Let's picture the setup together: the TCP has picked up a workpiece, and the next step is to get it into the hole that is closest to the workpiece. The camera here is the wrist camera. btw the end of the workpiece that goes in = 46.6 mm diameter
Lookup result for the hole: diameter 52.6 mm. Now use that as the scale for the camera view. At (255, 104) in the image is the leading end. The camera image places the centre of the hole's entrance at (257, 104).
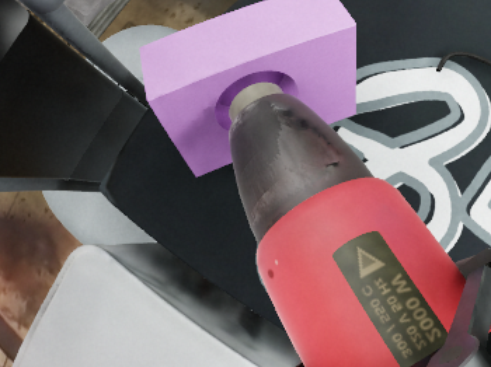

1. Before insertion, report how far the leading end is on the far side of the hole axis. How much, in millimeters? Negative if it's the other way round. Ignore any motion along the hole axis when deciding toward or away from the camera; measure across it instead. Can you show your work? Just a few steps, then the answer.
Leading end at (255, 104), hole at (257, 104)
Gap along the axis ≈ 14.5 mm
Pushed straight in, it lands at (248, 86)
Its miss has a component of 19.6 px toward the camera
Scale that way ≈ 1.13 px/mm
Offset = 19.6 / 1.13 = 17.3 mm
=> -17.3

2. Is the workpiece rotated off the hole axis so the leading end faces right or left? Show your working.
Leading end at (255, 104)
50 mm back along its center line: (294, 173)
If it were straight, that would be at (287, 177)
The difference has a component of 8.6 px right
At about 2.08 px/mm, that's 8.6 / 2.08 = 4.1 mm
Its back end leans asin(4.1 / 50) = 5° that way, so its leading end points left
=> left

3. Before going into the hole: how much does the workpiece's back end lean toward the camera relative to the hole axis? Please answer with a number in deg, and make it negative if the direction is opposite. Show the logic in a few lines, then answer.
If it were straight, the workpiece would be seen about 50° from end-on
It's seen about 49° from end-on
Its back end leans 50 - 49 = 1° toward the camera, so its leading end points away from the camera
=> 1
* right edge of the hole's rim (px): (297, 87)
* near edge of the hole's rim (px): (245, 75)
